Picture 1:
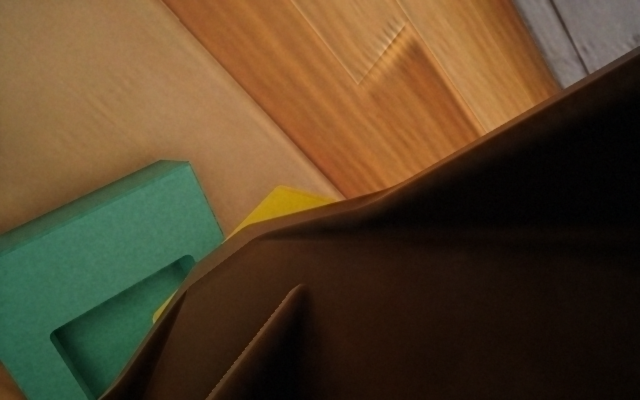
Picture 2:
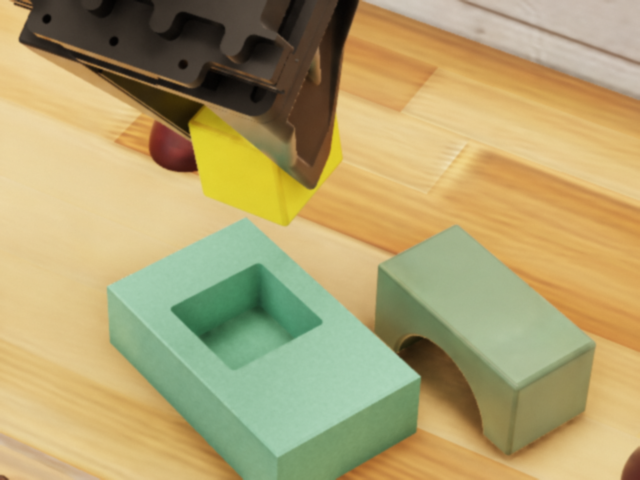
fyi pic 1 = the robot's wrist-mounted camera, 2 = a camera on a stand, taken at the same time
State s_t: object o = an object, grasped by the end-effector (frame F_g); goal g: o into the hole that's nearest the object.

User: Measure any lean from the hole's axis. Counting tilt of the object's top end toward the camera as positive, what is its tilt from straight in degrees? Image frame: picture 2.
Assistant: 3°
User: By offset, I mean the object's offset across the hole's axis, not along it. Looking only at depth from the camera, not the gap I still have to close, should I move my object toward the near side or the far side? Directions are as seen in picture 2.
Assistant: Toward the near side.
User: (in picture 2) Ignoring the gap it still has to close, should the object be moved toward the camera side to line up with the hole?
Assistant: Yes
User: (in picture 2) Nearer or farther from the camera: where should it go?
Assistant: nearer
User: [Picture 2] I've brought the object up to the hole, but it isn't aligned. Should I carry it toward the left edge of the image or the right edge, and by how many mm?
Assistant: The left edge, 7 mm
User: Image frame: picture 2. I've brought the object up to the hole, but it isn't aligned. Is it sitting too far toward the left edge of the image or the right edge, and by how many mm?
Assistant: The right edge, 7 mm
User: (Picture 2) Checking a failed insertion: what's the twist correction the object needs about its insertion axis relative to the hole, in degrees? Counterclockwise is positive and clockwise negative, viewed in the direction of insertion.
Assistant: -19°
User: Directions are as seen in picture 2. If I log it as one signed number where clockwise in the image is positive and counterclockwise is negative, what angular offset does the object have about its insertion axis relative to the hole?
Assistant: -19°
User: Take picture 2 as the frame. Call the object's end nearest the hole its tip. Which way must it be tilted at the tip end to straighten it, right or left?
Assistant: left
